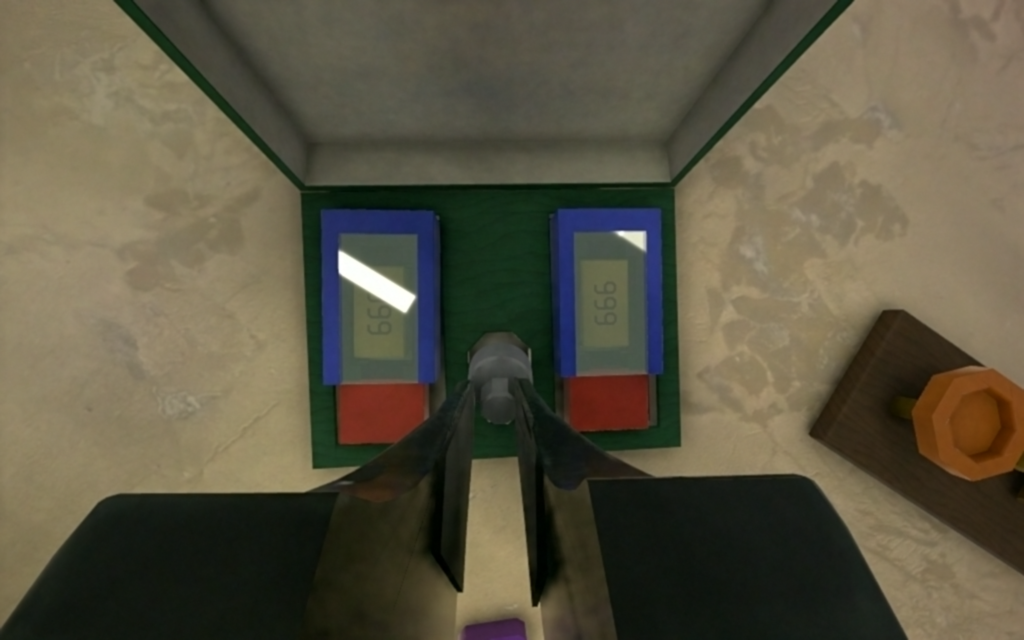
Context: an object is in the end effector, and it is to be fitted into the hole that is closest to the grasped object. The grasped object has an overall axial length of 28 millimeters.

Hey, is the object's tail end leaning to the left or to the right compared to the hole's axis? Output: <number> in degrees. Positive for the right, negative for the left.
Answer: -3
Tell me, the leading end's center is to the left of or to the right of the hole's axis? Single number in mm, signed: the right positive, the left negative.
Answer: 0
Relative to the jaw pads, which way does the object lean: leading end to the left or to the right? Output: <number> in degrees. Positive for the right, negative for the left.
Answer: 0
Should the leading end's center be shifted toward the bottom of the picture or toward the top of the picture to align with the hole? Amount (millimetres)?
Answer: 0 mm
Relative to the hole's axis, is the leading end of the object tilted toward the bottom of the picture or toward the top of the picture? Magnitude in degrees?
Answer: Up, 24°
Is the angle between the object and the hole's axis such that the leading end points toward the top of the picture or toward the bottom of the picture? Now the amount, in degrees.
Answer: Up, 24°
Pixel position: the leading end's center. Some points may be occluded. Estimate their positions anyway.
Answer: [500, 368]
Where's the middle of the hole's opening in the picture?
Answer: [499, 363]
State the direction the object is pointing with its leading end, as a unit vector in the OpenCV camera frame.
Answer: [-0.02, -0.42, 0.91]
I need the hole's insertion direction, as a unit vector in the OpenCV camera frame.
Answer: [-0.07, -0.02, 1.00]
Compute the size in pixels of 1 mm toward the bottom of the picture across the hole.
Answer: 2.2
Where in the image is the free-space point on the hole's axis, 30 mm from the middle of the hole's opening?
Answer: [502, 374]
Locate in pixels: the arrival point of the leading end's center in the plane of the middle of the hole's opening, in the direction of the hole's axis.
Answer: [499, 364]
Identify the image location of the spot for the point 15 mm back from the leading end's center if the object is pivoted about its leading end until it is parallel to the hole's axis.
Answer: [502, 374]
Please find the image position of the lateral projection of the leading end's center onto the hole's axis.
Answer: [501, 368]
